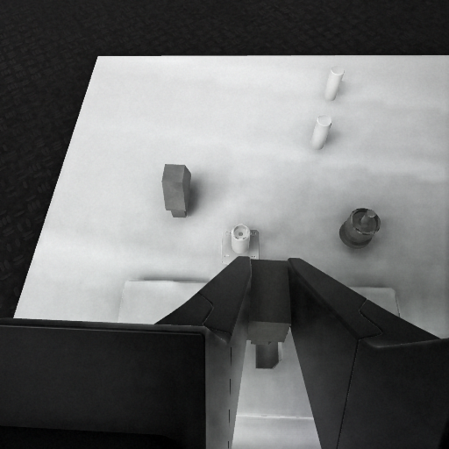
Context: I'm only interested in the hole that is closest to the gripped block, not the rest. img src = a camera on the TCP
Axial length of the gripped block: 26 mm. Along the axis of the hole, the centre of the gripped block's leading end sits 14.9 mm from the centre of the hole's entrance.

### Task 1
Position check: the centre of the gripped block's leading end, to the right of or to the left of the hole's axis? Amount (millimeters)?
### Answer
3 mm left
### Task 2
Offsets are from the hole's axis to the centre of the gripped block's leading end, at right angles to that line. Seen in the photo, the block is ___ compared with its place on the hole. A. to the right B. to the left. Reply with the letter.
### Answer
B
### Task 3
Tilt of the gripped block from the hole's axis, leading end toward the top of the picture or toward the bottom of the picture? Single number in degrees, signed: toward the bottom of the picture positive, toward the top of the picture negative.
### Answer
11
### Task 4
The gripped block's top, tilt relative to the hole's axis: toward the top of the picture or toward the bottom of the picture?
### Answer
up
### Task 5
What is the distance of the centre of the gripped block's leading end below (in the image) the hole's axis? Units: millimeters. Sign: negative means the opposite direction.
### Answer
-6
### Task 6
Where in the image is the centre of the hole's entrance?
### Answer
(268, 343)
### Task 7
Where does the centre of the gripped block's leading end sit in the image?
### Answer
(262, 322)
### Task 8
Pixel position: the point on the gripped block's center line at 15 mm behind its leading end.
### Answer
(266, 304)
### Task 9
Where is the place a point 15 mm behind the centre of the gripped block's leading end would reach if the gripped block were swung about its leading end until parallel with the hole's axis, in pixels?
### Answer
(265, 313)
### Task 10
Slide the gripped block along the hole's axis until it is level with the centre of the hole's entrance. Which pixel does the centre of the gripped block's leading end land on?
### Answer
(259, 329)
